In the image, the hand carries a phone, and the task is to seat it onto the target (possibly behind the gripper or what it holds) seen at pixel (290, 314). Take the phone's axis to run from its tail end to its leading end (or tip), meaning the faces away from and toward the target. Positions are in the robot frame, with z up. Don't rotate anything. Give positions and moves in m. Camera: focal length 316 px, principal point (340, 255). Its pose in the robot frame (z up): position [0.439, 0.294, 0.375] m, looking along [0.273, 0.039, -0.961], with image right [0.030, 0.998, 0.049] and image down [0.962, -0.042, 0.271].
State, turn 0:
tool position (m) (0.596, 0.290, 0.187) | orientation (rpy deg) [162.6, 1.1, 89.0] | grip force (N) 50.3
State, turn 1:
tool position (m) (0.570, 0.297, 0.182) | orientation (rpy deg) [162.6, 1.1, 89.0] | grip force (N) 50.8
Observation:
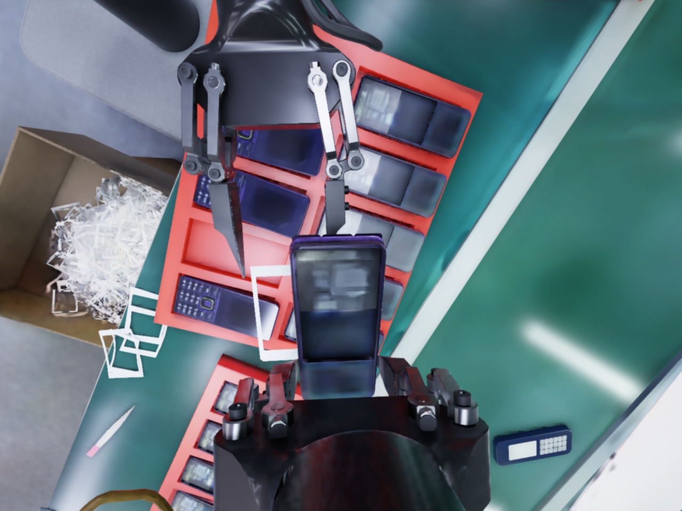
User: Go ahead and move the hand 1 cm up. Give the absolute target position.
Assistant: (0.570, 0.297, 0.192)
